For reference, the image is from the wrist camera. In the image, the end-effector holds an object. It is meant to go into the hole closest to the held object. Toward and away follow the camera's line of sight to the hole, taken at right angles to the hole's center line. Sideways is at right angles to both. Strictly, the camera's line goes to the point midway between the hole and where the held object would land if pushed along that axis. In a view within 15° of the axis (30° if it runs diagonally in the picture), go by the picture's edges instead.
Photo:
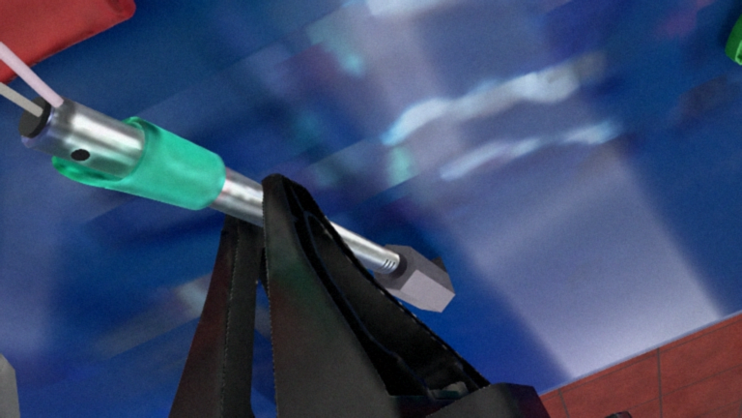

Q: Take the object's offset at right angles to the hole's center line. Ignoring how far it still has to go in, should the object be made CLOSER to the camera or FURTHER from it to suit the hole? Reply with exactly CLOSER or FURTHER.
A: FURTHER

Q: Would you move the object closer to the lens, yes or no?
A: No

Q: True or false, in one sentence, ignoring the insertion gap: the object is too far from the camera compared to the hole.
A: False, it is not too far from the camera.

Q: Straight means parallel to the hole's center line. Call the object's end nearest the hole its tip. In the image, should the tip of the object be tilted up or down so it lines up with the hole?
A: down

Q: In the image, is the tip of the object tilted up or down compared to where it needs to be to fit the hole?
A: up
